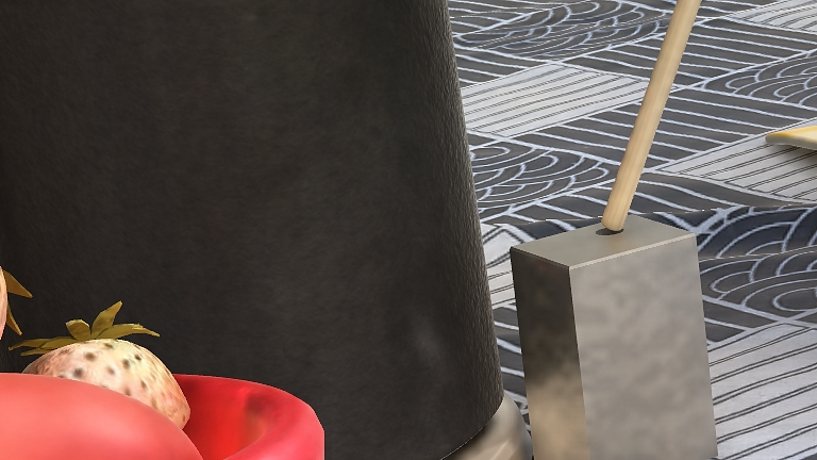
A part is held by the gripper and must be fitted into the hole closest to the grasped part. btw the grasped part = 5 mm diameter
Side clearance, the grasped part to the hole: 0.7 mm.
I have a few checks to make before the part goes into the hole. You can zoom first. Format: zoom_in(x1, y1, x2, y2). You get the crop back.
zoom_in(480, 100, 680, 300)
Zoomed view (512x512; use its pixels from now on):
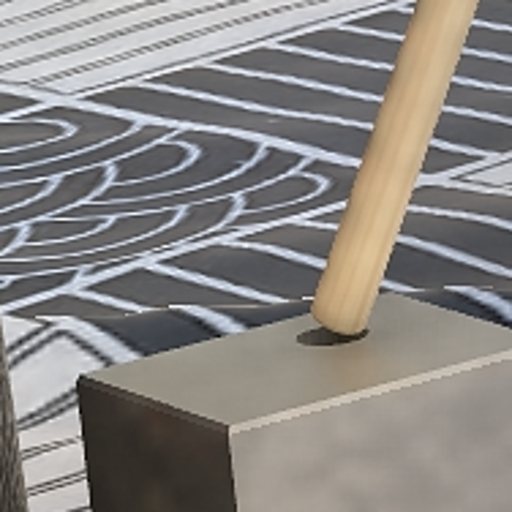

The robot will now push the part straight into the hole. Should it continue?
Not yet. Tilt the part's back end 23.4° left and 8.4° farther from the camera, pivoting on its bottom. Then guide it straight in.
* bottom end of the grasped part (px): (335, 323)
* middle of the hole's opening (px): (332, 335)
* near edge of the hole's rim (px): (333, 345)
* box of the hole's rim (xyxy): [295, 325, 369, 346]
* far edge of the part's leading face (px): (336, 312)
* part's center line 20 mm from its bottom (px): (408, 113)
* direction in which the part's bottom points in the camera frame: [-0.28, 0.88, 0.39]
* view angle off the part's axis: 68.6°
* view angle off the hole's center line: 74.9°
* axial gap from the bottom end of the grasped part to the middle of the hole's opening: 1.0 mm
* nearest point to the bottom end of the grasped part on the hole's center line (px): (331, 324)
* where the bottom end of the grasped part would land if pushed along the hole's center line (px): (337, 334)
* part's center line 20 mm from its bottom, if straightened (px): (311, 95)
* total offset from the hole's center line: 0.4 mm
